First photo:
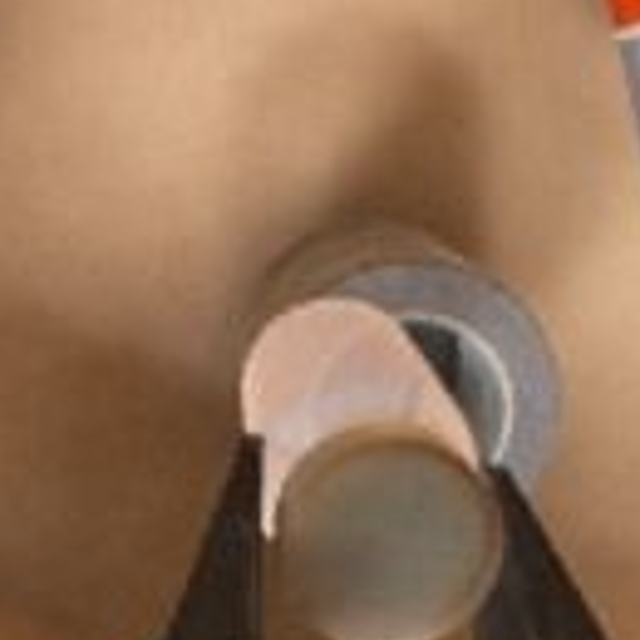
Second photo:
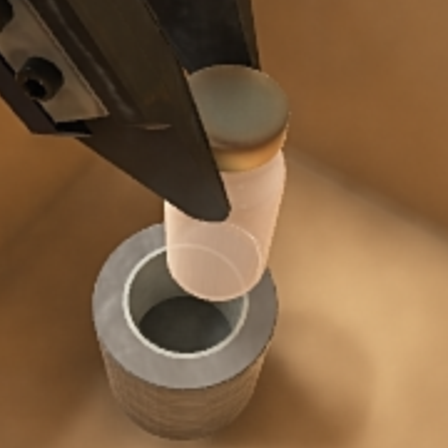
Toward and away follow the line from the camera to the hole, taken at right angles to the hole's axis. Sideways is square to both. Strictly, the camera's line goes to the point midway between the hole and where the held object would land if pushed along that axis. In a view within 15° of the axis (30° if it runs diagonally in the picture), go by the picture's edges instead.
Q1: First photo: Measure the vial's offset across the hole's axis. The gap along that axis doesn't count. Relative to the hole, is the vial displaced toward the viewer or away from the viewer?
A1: Toward the viewer
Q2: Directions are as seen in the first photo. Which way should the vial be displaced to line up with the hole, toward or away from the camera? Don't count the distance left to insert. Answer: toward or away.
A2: away
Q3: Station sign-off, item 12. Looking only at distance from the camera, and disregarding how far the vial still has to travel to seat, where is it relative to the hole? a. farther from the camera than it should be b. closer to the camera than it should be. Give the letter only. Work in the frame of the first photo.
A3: b
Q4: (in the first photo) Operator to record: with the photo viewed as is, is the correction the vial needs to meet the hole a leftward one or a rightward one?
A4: Rightward
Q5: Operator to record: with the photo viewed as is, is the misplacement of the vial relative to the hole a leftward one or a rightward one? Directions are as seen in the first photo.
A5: Leftward
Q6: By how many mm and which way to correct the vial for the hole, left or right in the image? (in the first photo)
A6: 7 mm right
